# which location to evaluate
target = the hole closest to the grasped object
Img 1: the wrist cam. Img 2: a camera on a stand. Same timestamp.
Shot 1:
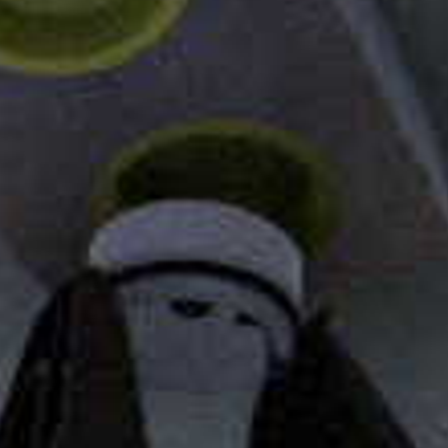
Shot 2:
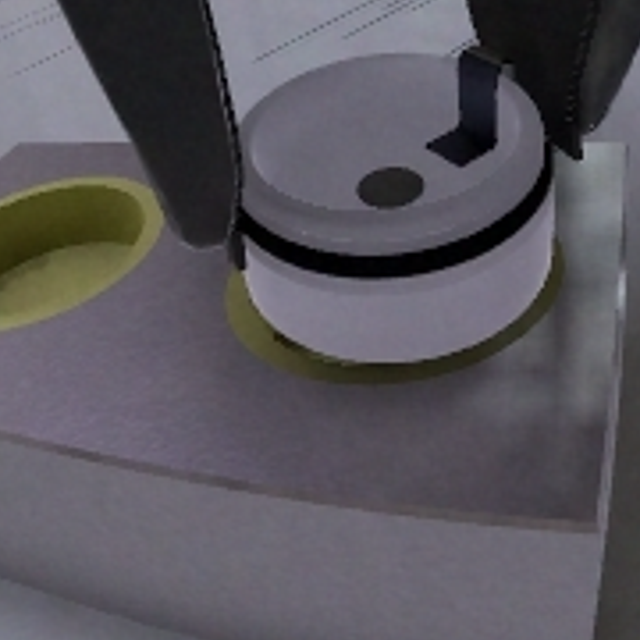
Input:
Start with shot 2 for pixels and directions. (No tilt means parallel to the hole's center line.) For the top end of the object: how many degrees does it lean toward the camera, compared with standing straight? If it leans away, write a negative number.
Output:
+8°
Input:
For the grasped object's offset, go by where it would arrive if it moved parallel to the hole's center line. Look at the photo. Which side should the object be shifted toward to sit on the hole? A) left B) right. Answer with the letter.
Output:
A
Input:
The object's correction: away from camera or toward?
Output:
Away from the camera.
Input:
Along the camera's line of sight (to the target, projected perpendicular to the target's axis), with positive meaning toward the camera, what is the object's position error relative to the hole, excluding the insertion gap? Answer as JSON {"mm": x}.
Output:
{"mm": 5}
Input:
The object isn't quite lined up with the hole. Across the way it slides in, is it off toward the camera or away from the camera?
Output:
toward
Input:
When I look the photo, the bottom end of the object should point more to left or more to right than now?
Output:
right
